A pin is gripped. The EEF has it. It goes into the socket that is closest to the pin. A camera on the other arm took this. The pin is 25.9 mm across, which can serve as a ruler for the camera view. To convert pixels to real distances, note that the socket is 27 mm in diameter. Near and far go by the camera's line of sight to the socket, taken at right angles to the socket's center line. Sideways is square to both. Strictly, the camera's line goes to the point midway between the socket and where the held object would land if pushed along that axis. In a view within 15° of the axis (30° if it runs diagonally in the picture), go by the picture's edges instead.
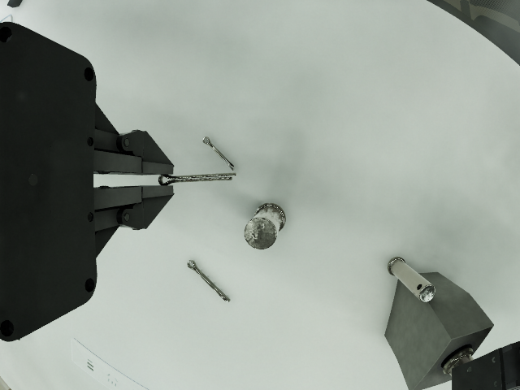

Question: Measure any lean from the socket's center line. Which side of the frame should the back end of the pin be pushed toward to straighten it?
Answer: Left
